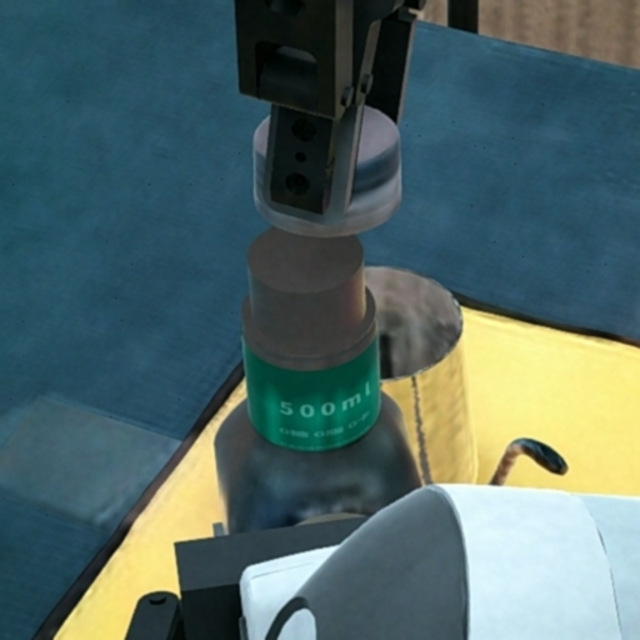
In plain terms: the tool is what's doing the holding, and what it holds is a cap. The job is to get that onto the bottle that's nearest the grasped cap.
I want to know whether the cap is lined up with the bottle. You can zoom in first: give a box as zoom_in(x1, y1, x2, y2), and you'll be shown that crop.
zoom_in(180, 80, 500, 400)
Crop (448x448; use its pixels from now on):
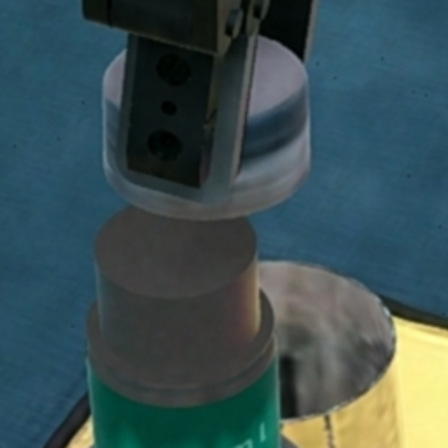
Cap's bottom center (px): x=207, y=166
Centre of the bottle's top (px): x=175, y=245
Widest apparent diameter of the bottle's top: 163 px
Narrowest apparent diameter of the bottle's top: 101 px
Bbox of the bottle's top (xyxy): [94, 194, 256, 297]
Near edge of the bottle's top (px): x=178, y=297
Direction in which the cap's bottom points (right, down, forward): [0.02, 0.83, 0.56]
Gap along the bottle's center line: 14.3 mm
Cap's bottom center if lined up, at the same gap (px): x=171, y=186
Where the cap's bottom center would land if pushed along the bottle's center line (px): x=210, y=225
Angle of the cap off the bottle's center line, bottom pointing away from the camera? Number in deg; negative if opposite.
-6
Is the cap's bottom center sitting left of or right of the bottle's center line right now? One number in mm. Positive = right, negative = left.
7.0
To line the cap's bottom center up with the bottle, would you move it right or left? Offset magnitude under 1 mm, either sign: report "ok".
Left
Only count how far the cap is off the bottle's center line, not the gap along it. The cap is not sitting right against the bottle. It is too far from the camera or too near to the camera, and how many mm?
Too far from the camera, by 5.4 mm.
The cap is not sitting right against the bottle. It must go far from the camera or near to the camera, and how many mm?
Near to the camera, by 5.4 mm.
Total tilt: 6°
